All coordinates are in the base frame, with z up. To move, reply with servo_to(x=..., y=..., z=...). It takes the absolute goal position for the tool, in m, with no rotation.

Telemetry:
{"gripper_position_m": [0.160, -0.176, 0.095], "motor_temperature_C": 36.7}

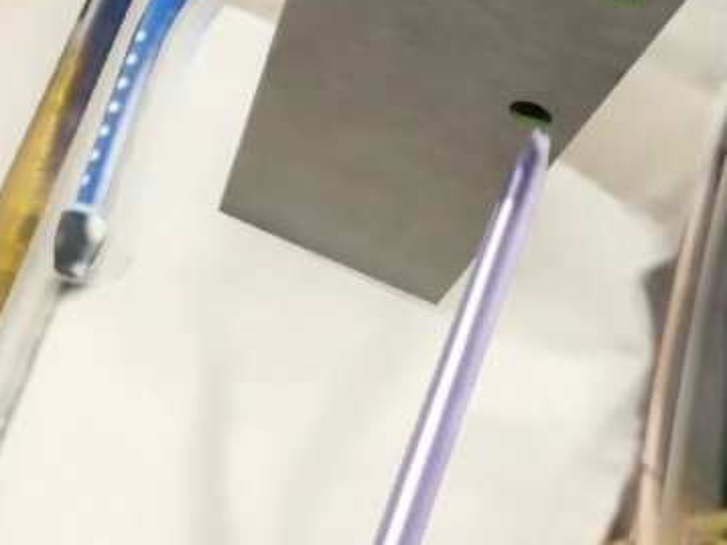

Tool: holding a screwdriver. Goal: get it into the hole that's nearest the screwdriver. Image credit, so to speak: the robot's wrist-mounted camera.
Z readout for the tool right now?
0.095 m

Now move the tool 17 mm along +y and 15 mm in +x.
servo_to(x=0.175, y=-0.159, z=0.095)
